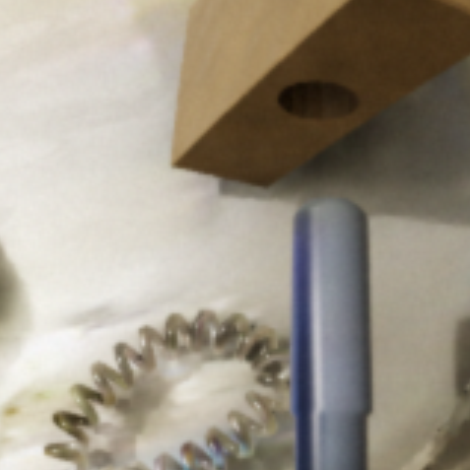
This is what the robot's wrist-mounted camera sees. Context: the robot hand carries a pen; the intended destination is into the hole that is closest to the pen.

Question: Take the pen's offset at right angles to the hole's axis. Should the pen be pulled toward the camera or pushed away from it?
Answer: pushed
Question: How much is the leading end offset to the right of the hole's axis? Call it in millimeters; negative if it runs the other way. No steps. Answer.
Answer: +2.8
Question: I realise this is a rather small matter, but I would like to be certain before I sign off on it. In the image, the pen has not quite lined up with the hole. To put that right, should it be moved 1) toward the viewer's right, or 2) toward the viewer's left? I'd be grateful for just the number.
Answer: 2
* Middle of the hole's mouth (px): [318, 101]
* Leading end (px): [331, 206]
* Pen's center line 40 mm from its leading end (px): [331, 446]
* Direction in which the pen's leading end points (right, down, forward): [-0.01, -0.98, 0.17]
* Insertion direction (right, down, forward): [0.00, -0.98, 0.17]
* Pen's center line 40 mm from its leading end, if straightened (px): [327, 446]
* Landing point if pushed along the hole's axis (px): [334, 85]
